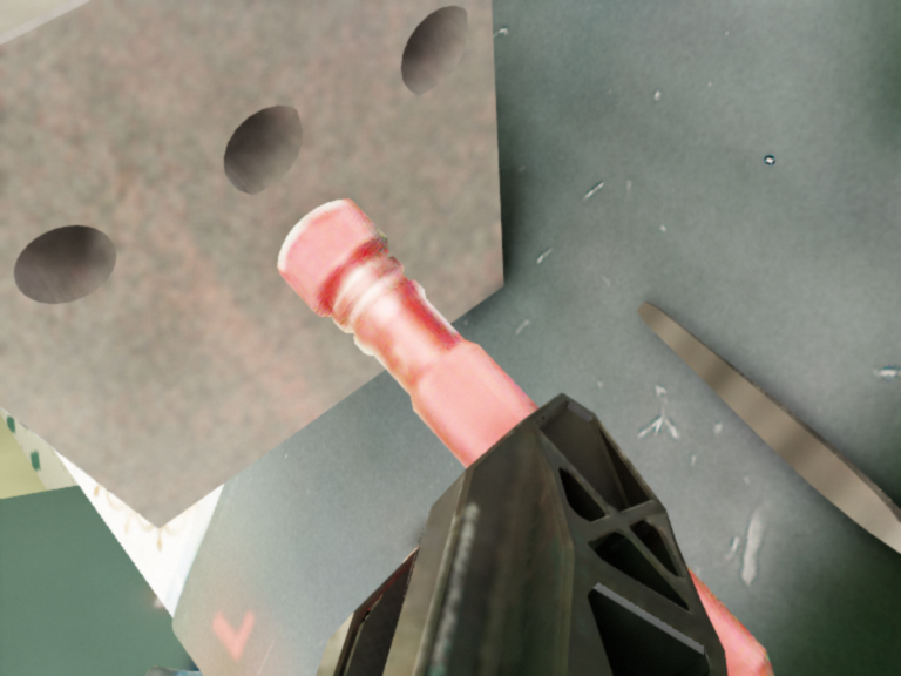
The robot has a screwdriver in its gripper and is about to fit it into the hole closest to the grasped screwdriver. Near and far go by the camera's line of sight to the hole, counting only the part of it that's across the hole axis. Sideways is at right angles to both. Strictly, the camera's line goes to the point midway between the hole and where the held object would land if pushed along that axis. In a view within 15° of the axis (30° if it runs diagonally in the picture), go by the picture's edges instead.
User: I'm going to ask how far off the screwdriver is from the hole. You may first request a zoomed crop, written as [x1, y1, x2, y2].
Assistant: [60, 0, 540, 480]
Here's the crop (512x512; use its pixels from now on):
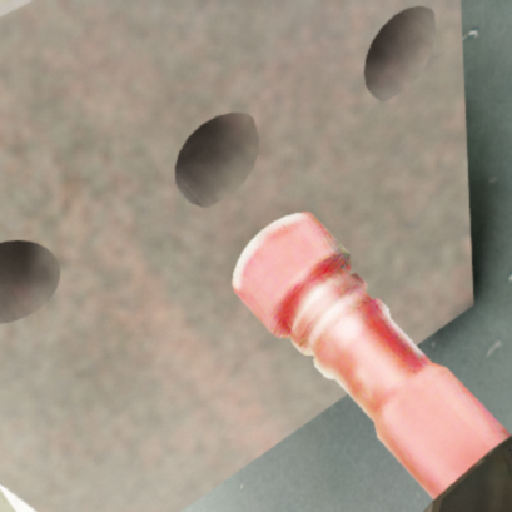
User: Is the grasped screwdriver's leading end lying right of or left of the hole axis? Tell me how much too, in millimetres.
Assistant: left, 3.6 mm
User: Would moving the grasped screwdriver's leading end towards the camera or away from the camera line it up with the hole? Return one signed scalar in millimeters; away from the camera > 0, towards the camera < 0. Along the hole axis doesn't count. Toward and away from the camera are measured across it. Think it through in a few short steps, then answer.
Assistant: Leading end at (268, 250), hole at (218, 160)
Gap along the axis ≈ 23.4 mm
Pushed straight in, it lands at (186, 160)
Its miss has a component of 21.4 px towards the camera
Scale that way ≈ 4.96 px/mm
Offset = 21.4 / 4.96 = 4.3 mm
Answer: +4.3
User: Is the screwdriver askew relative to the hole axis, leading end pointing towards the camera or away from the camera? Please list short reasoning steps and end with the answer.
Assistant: If it were straight, the screwdriver would be seen about 51° from end-on
It's seen about 62° from end-on
Its tail end leans 62 - 51 = 11° away from the camera, so its leading end points towards the camera
Answer: towards
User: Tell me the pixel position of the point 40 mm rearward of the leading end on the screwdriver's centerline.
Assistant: (462, 461)
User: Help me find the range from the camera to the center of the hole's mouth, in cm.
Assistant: 13.8 cm
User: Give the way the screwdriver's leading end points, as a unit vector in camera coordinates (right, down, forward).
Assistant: [-0.66, -0.70, 0.27]
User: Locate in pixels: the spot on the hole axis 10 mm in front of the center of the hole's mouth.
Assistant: (251, 195)
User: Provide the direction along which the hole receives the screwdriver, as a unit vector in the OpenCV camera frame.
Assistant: [-0.61, -0.65, 0.45]
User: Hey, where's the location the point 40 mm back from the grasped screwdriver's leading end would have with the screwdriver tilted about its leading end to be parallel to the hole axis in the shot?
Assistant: (450, 451)
